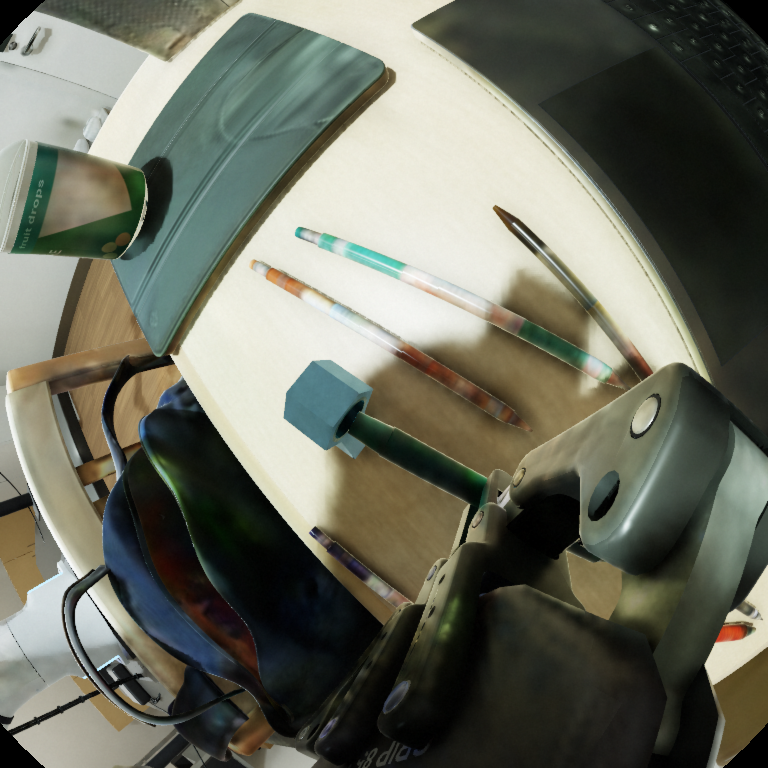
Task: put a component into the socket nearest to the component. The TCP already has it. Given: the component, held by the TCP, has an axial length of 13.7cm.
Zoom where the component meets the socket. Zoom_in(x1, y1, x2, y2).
zoom_in(290, 380, 460, 550)
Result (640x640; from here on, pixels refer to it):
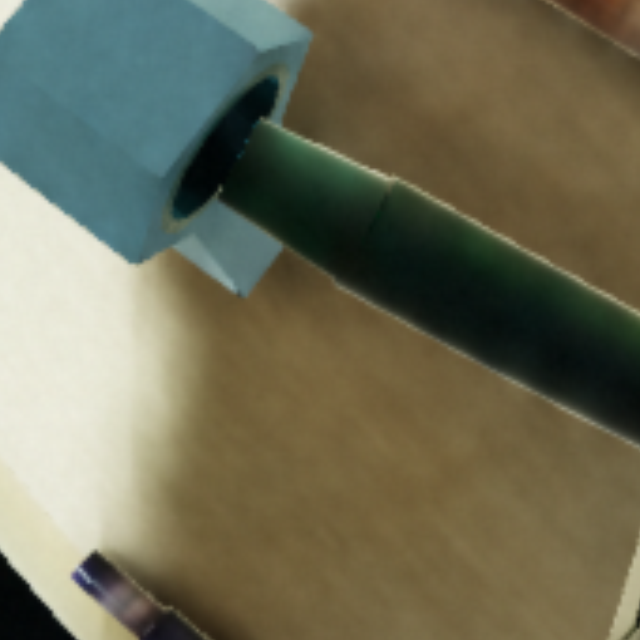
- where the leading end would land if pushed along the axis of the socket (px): (221, 146)
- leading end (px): (236, 157)
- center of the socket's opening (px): (226, 148)
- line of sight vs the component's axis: 90°
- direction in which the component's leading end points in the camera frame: [-0.87, -0.50, -0.02]
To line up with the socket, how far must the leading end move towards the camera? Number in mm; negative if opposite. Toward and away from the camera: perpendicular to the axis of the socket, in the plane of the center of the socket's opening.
-2.1
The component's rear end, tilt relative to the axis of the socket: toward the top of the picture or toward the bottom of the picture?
up
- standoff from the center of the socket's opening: 1.8 mm
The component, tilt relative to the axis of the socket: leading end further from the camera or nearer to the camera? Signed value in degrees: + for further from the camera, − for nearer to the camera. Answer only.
-13
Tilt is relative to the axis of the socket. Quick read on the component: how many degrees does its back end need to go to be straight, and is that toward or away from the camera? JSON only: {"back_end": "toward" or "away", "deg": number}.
{"back_end": "toward", "deg": 13}
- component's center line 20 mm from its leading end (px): (419, 261)
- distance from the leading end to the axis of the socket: 2.1 mm
